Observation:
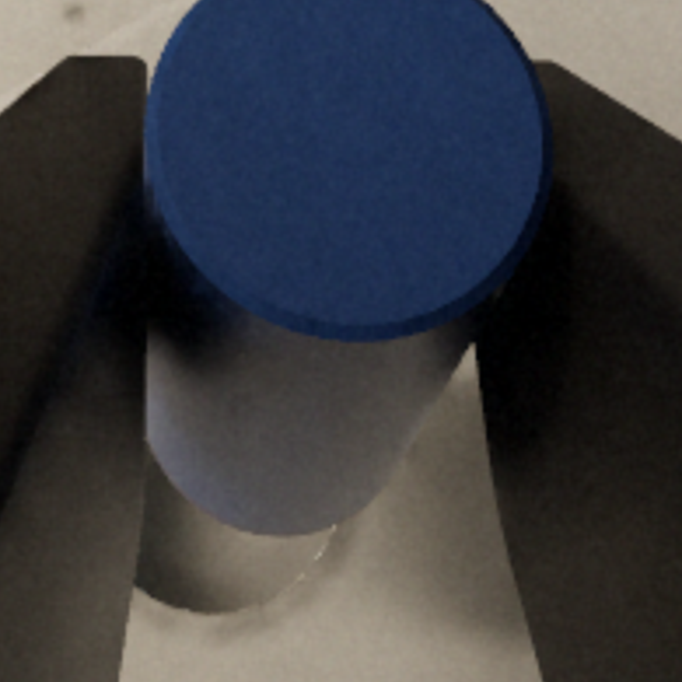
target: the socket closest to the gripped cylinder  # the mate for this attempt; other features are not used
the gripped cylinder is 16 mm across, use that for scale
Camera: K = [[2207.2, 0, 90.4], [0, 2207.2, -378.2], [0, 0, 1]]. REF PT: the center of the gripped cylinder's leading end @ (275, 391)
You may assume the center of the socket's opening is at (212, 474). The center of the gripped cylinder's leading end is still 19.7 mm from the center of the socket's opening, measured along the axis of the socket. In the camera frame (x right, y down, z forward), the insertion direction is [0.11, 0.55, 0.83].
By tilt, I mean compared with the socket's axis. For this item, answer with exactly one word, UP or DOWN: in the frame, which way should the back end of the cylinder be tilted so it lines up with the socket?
UP
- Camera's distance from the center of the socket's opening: 15.6 cm
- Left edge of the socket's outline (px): (84, 477)

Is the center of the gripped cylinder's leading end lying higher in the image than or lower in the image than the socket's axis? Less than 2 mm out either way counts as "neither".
neither

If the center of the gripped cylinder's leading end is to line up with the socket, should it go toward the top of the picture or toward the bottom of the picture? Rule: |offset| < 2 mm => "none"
none
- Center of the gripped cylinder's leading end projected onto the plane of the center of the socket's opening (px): (288, 468)
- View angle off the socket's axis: 13 deg

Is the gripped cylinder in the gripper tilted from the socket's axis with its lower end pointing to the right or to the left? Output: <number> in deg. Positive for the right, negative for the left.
-6

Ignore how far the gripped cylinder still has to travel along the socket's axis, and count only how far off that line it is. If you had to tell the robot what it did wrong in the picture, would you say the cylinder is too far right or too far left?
I'd say it's too far right.

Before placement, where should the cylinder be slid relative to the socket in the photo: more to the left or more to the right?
It should be slid more to the left.
